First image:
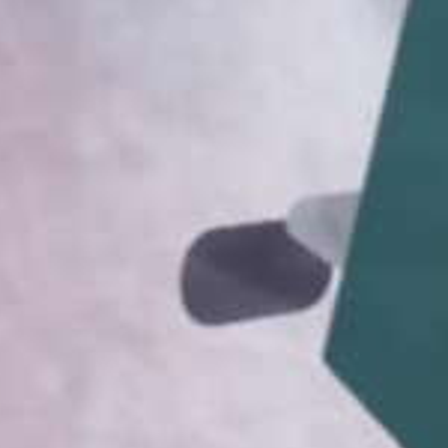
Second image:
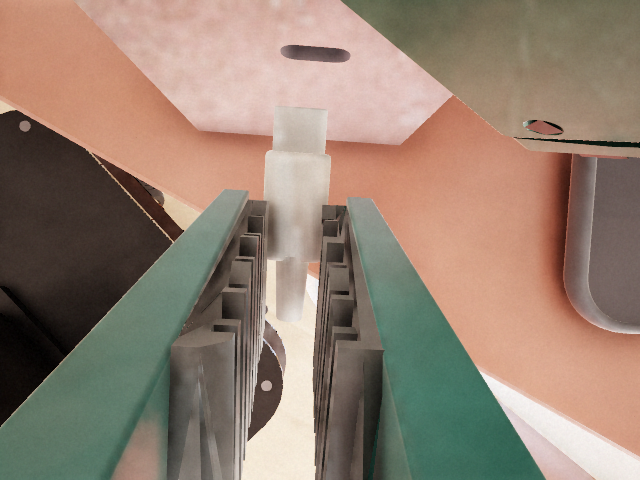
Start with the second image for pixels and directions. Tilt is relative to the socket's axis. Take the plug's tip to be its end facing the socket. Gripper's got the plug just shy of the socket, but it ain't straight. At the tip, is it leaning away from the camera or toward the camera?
Toward

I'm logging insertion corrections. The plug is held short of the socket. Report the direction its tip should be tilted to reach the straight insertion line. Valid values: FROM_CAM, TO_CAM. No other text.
FROM_CAM

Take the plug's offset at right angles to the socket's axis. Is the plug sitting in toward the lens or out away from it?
in

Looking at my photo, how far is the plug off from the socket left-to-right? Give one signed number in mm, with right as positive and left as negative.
-2 mm

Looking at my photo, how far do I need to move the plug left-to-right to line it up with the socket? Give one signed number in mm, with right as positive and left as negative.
+2 mm
